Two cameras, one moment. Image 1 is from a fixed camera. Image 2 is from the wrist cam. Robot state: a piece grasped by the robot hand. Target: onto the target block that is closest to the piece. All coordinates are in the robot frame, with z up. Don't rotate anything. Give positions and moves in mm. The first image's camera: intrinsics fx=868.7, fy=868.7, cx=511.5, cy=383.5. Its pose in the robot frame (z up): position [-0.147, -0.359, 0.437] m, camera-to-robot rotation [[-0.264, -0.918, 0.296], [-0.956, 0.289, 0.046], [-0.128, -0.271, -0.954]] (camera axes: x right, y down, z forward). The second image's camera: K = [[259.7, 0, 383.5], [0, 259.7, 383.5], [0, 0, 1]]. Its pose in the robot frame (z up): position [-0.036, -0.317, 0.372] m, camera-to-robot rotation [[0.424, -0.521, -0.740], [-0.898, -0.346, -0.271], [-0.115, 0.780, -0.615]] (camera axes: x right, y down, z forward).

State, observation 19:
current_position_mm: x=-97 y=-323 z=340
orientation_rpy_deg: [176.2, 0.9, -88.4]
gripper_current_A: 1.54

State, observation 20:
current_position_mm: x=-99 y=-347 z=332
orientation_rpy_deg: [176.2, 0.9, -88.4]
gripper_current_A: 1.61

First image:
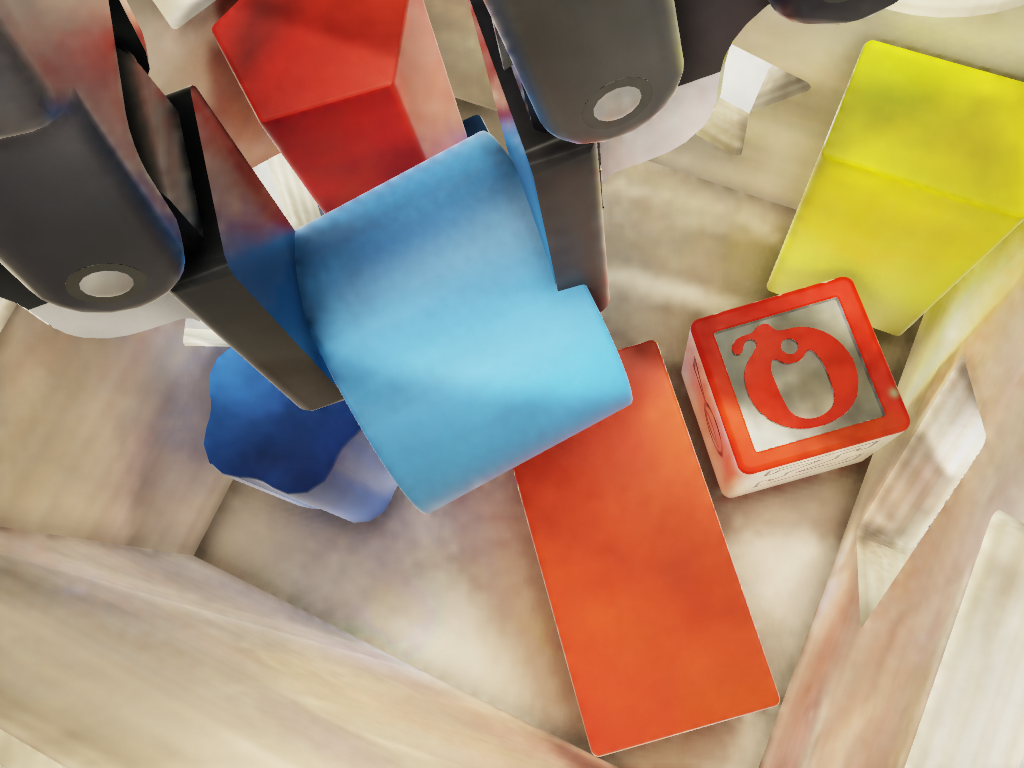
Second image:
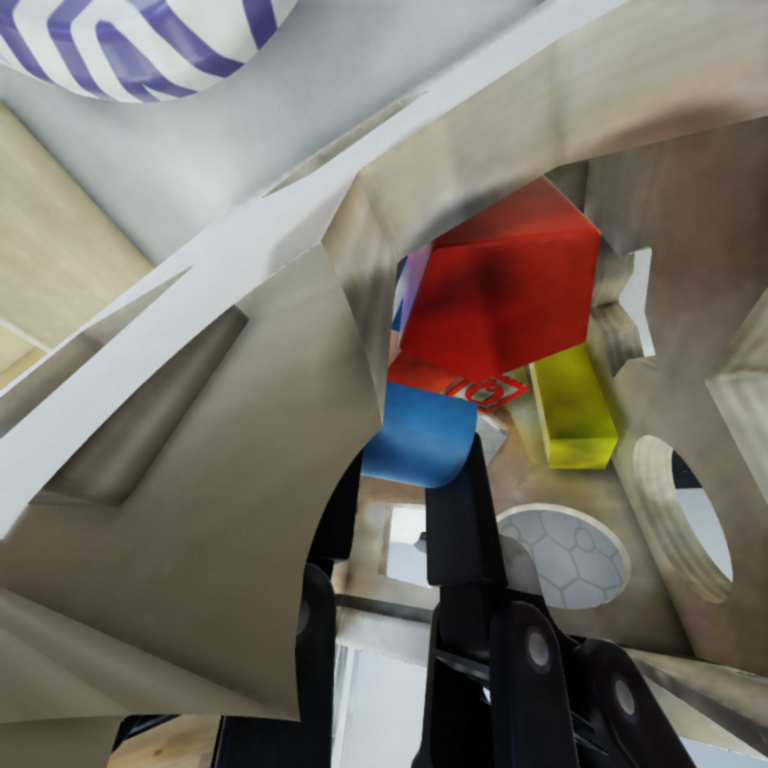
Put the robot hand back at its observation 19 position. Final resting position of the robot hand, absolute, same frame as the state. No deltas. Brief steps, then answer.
Now at x=-99 y=-347 z=332
Move by x=2 y=24 z=8
x: -99 + 2 = -97
y: -347 + 24 = -323
z: 332 + 8 = 340
So: x=-97 y=-323 z=340
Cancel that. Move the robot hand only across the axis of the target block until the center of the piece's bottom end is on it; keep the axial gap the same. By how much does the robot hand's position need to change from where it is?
x=-30 y=-14 z=0
